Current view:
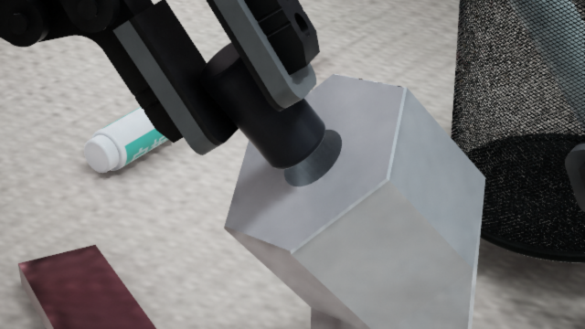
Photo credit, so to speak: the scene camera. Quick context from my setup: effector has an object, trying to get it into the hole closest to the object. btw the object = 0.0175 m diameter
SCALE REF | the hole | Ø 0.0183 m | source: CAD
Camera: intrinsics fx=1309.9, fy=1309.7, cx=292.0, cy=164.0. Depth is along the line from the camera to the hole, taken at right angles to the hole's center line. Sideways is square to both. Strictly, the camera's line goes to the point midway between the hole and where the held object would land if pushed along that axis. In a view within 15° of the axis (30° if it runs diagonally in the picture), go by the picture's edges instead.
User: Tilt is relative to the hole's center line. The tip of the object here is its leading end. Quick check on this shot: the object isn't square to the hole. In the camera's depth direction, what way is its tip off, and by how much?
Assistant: Toward the camera, 9.4°
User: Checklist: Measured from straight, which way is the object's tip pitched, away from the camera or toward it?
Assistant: The tip is pitched 9.4° toward the camera.
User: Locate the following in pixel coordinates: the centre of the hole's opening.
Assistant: (312, 157)
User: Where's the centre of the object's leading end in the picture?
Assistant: (300, 147)
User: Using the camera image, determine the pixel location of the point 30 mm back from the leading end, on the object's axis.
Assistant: (229, 62)
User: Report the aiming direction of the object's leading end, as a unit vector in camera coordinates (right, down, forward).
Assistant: [0.59, 0.69, 0.41]
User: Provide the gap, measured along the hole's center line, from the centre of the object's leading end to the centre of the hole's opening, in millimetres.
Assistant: 4.9 mm
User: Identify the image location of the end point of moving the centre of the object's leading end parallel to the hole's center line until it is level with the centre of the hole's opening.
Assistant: (311, 158)
